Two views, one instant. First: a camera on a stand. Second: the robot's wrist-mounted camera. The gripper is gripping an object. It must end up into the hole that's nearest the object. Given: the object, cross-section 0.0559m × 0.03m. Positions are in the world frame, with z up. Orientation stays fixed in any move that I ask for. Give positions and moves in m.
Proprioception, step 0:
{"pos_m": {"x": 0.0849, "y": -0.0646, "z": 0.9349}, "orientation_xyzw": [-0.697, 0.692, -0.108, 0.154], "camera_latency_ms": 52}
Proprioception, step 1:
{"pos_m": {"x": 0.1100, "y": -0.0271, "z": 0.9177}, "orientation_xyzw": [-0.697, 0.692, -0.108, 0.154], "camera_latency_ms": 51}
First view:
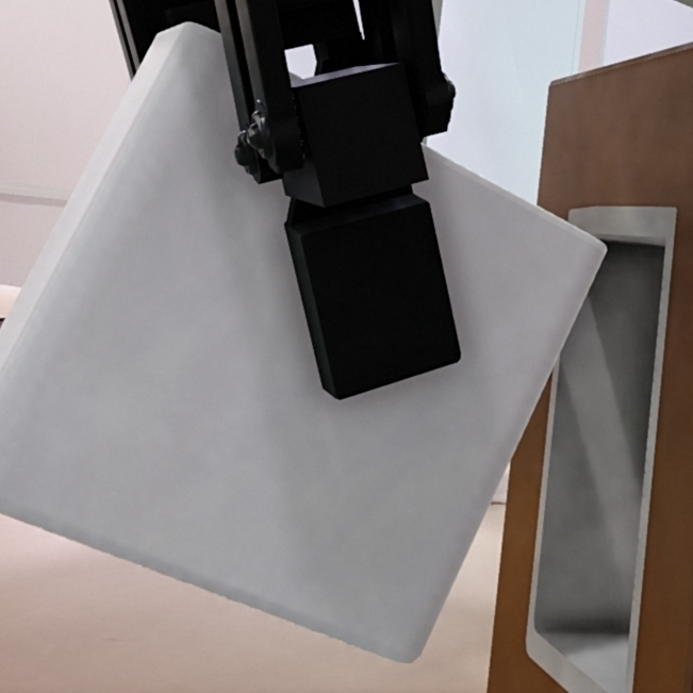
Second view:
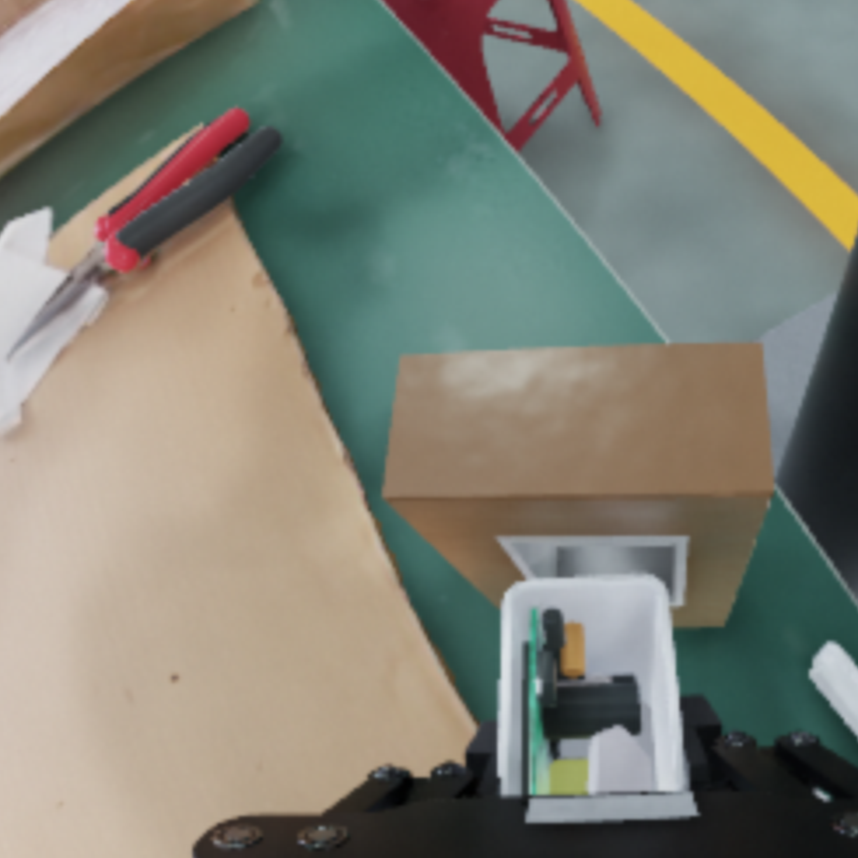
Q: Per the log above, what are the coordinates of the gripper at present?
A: {"x": 0.1100, "y": -0.0271, "z": 0.9177}
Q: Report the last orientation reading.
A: [-0.697, 0.692, -0.108, 0.154]
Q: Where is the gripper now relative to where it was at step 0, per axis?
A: {"x": 0.0251, "y": 0.0375, "z": -0.0172}
